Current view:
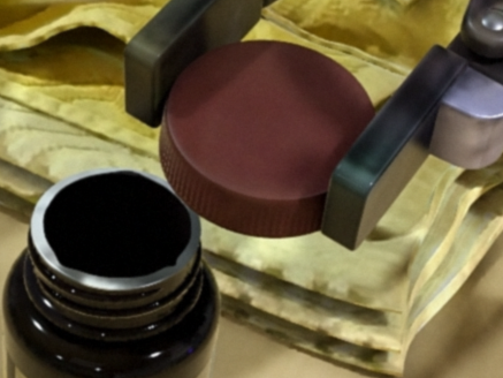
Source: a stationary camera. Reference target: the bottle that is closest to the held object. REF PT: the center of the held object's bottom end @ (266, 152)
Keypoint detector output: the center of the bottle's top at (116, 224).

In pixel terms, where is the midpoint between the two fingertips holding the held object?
(236, 156)
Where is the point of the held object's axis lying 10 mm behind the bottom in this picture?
(272, 118)
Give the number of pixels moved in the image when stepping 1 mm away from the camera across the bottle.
3.5
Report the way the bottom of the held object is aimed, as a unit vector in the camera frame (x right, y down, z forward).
[-0.09, 0.62, 0.78]
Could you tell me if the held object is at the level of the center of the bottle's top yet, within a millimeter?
No
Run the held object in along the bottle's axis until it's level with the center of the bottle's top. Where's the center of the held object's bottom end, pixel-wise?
(252, 243)
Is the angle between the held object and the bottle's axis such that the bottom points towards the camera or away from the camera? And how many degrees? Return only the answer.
Away, 8°
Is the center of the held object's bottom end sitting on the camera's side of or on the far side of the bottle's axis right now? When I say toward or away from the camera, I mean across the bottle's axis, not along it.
Camera's side
